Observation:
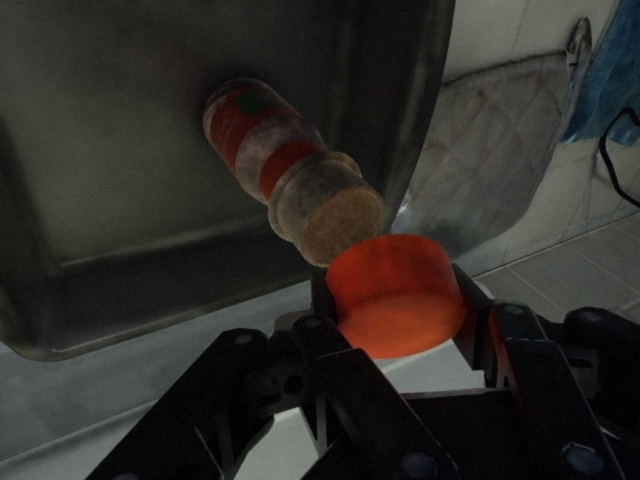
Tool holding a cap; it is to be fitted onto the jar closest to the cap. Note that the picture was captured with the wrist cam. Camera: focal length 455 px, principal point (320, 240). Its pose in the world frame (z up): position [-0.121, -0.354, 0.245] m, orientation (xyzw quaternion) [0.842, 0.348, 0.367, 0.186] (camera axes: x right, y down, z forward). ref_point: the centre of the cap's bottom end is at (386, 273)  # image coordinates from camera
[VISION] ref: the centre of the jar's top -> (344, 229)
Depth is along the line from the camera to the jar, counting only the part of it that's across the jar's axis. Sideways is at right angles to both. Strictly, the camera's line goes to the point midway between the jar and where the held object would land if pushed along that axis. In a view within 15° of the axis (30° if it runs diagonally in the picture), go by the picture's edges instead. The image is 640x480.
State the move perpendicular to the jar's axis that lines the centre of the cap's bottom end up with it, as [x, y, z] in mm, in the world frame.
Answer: [-0.2, 0.0, 0.0]
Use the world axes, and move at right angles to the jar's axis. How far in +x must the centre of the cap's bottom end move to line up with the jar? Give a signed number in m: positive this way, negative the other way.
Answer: 0.000
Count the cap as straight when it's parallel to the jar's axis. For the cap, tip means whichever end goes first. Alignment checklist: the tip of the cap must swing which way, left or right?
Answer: left
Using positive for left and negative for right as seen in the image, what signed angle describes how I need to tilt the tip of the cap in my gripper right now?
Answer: 25.0°
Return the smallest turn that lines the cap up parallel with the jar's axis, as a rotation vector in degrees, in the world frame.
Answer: [-25, 5, 0]
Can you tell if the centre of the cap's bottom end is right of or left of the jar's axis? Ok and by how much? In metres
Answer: 0.000 m
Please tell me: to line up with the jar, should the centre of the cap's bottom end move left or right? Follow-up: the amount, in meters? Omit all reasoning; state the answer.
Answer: 0.000 m
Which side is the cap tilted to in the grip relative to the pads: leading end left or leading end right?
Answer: left
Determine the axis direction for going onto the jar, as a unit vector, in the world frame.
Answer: [0.00, 0.00, -1.00]
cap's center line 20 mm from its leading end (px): (398, 323)
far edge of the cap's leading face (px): (408, 299)
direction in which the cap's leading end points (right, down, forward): [-0.10, -0.77, 0.63]
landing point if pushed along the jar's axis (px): (344, 229)
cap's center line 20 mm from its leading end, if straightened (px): (422, 311)
